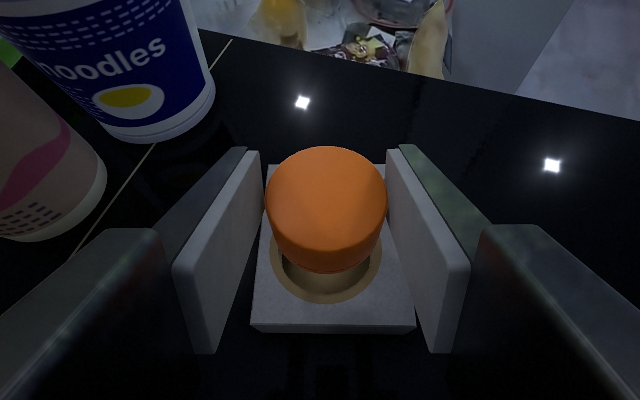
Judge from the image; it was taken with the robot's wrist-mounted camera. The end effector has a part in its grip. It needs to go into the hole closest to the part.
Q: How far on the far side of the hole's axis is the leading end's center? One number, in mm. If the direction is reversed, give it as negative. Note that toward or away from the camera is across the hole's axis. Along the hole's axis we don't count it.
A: -4
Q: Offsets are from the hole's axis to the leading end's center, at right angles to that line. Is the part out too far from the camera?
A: No
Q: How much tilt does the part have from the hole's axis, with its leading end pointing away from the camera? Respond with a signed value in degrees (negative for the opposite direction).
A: 0
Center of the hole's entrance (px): (325, 246)
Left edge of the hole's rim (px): (277, 248)
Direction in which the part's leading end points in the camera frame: [0.02, 0.48, 0.87]
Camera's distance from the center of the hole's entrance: 12.9 cm
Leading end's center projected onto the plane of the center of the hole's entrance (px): (327, 255)
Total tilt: 1 degree
